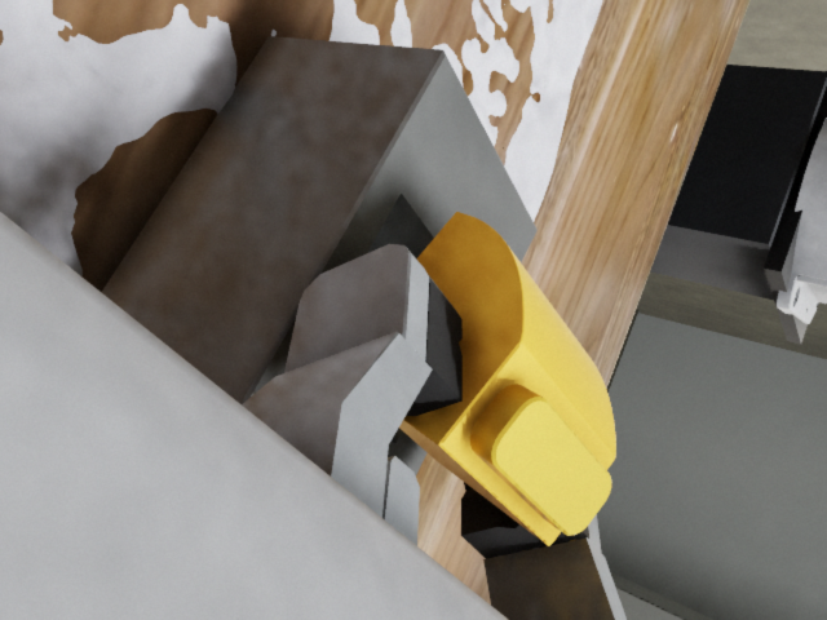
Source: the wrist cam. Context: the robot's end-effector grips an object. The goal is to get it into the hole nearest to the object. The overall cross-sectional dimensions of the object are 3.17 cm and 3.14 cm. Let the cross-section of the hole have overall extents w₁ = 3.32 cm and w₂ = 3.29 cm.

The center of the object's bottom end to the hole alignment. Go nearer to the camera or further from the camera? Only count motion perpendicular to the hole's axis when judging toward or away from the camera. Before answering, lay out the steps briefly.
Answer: Leading end at (445, 342), hole at (398, 326)
Gap along the axis ≈ 8.9 mm
Pushed straight in, it lands at (403, 328)
Its miss has a component of 5.6 px further from the camera
Scale that way ≈ 3.26 px/mm
Offset = 5.6 / 3.26 = 1.7 mm
Answer: nearer

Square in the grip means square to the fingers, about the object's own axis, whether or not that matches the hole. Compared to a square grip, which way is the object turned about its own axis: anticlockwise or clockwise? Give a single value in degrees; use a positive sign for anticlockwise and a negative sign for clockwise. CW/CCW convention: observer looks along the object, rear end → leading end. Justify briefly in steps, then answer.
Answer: Across its leading end, its midline runs from (385, 415) to (503, 271)
Square in the fingers, that would run from (384, 414) to (504, 273)
So it's rolled about 1° anticlockwise
Answer: 1

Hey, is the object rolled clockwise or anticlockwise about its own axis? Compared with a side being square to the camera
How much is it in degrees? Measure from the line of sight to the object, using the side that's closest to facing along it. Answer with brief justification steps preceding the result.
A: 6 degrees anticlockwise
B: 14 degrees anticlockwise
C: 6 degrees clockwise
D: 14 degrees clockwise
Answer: Across its leading end, its midline runs from (385, 415) to (503, 271)
Square to the camera, that would run from (400, 425) to (490, 259)
So it's rolled about 14° clockwise
Answer: D

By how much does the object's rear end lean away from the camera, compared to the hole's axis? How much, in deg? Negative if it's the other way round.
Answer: -17

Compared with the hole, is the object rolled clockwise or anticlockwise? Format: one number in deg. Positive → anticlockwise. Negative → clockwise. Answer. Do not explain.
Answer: -4

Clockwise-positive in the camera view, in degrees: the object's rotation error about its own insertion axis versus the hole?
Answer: 4°

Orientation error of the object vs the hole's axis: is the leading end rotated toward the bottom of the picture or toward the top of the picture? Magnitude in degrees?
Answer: up, 7 degrees

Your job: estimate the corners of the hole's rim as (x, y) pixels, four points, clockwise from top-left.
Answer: (401, 192), (473, 291), (395, 444), (300, 372)

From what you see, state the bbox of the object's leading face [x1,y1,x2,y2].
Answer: [326, 210, 543, 460]

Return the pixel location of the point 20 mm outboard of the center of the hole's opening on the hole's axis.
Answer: (498, 360)

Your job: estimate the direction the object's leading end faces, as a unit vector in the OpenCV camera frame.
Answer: [-0.56, -0.29, 0.77]

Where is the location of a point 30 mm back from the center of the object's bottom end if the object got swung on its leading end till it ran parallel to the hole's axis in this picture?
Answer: (614, 398)
